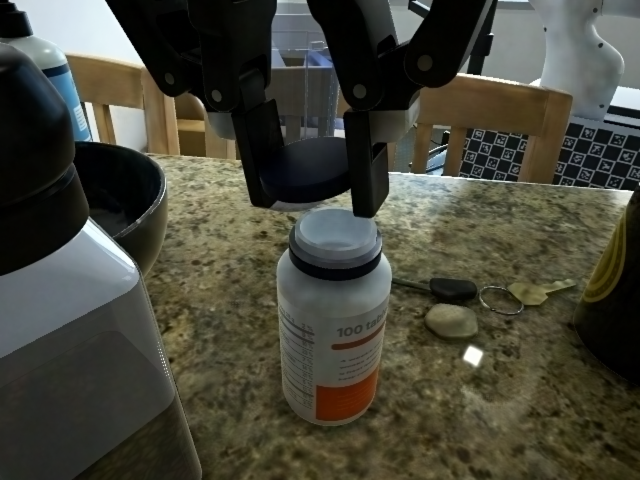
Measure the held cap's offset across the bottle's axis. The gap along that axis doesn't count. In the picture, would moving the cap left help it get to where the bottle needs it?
No
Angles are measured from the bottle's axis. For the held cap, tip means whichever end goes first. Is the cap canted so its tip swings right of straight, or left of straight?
Right
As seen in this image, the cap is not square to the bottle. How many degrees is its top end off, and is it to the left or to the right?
11 degrees, to the left
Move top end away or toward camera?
away
